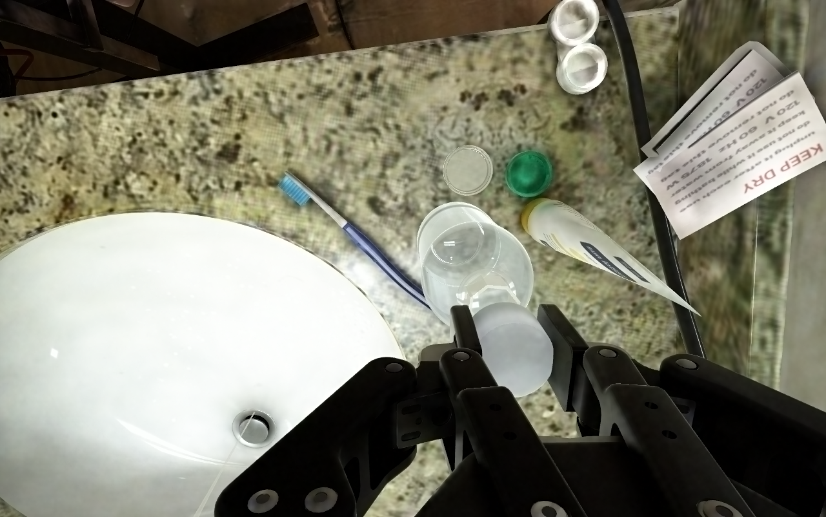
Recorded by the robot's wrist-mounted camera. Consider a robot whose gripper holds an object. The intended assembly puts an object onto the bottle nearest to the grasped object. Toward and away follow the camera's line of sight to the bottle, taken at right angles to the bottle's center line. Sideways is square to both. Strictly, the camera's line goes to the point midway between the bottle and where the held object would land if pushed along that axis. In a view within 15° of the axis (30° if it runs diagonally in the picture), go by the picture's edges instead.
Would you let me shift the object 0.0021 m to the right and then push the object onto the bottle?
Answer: Yes. It's already straight, so go ahead.
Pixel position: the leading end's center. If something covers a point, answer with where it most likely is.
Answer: (502, 338)
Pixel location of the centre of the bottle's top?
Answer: (494, 309)
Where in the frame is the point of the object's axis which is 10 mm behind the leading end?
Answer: (508, 350)
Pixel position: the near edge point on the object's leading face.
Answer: (486, 305)
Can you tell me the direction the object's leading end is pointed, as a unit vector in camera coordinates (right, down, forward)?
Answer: [-0.01, -0.26, 0.97]
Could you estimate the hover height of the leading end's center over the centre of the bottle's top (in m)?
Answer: 0.0281
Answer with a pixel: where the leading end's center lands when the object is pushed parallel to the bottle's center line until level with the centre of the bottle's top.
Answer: (489, 311)
